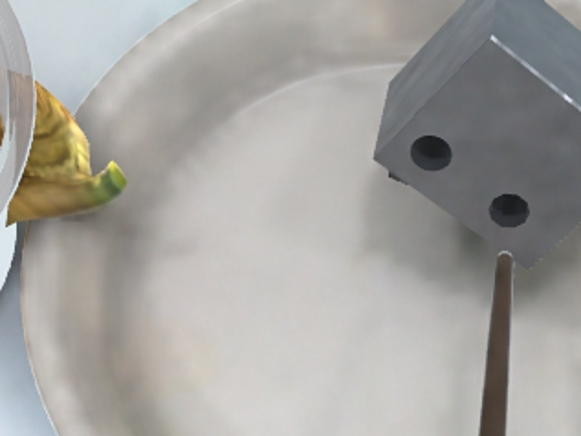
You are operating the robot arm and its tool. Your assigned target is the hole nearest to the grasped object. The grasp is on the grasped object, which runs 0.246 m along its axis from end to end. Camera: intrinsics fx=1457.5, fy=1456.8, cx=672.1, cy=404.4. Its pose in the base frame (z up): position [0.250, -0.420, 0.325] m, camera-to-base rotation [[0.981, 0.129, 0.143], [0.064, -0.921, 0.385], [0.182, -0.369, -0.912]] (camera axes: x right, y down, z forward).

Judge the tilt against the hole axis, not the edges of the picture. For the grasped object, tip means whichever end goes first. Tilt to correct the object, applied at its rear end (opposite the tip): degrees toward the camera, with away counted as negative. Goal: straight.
3°

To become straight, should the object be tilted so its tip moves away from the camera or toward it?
It should be tilted so its tip moves away from the camera.

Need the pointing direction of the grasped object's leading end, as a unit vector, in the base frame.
[-0.03, 0.92, -0.39]

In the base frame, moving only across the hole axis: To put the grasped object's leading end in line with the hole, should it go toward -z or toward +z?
-z

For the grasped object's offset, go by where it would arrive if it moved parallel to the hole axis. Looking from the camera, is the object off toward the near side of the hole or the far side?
Near side

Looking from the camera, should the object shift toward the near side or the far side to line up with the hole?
Far side

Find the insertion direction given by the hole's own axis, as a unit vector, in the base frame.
[-0.01, 0.90, -0.44]

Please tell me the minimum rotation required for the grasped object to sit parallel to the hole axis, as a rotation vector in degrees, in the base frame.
[-3, 0, -1]
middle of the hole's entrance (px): [509, 210]
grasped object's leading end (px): [505, 256]
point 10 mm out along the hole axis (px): [507, 235]
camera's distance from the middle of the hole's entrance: 34.8 cm
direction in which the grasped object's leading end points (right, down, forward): [-0.04, -0.71, 0.71]
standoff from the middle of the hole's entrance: 20.7 mm
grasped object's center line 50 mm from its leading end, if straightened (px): [492, 405]
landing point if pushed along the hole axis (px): [509, 204]
